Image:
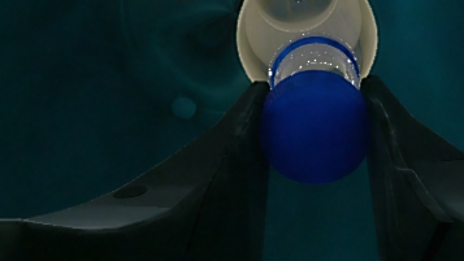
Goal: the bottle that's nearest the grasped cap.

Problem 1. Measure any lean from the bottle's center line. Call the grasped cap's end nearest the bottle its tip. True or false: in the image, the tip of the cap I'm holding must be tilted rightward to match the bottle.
False
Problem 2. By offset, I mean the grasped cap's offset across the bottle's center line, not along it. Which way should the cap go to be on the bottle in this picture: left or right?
right
